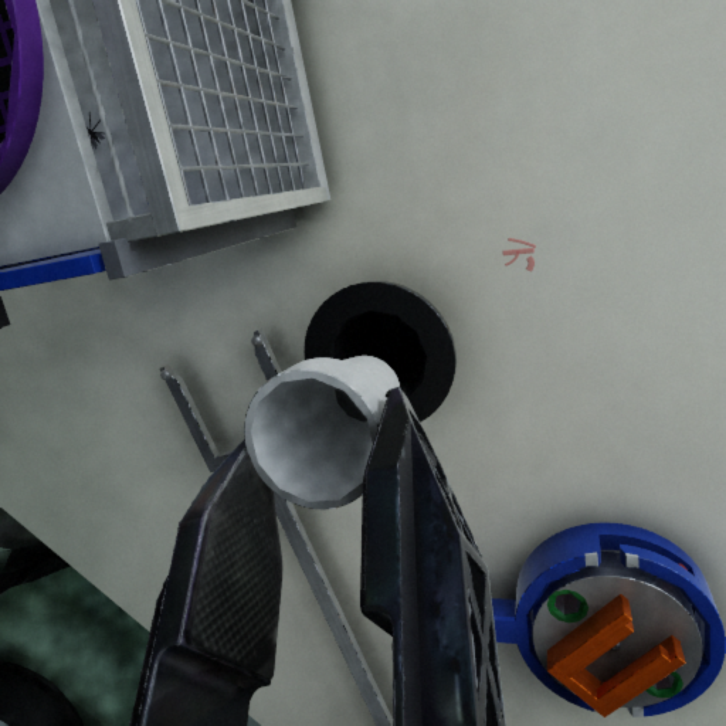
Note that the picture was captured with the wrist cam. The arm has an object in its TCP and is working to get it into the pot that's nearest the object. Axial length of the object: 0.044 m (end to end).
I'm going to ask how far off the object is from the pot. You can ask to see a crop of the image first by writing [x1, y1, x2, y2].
[260, 270, 510, 520]
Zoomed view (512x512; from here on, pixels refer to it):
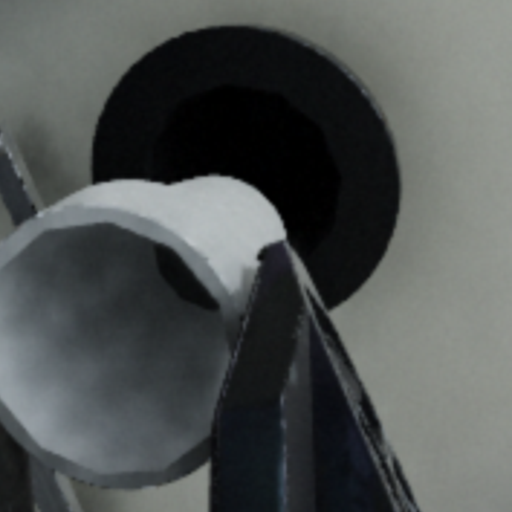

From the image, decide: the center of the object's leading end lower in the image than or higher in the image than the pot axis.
Lower

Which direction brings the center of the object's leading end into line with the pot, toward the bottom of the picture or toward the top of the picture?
Up

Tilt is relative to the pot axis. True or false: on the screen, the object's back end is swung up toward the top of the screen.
True

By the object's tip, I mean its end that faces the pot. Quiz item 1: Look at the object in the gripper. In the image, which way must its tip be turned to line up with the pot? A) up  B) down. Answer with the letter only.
A

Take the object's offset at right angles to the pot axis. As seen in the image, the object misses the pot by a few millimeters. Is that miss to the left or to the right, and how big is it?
To the right, 2.6 mm

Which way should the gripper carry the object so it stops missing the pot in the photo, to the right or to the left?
It should carry it to the left.

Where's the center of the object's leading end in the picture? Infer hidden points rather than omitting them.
(219, 244)

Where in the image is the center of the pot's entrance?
(239, 183)

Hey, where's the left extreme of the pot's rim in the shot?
(147, 175)

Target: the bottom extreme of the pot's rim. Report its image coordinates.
(239, 274)

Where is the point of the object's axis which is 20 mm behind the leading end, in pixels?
(174, 286)

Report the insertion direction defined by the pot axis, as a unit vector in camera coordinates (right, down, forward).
[0.27, -0.30, 0.91]

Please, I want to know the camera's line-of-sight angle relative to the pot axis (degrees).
23

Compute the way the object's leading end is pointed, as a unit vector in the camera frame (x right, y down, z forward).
[0.29, -0.22, 0.93]

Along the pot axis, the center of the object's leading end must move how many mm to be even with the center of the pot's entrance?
22.1 mm

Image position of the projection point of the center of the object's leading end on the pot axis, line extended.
(201, 230)

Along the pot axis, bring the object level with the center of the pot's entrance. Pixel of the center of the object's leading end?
(256, 196)
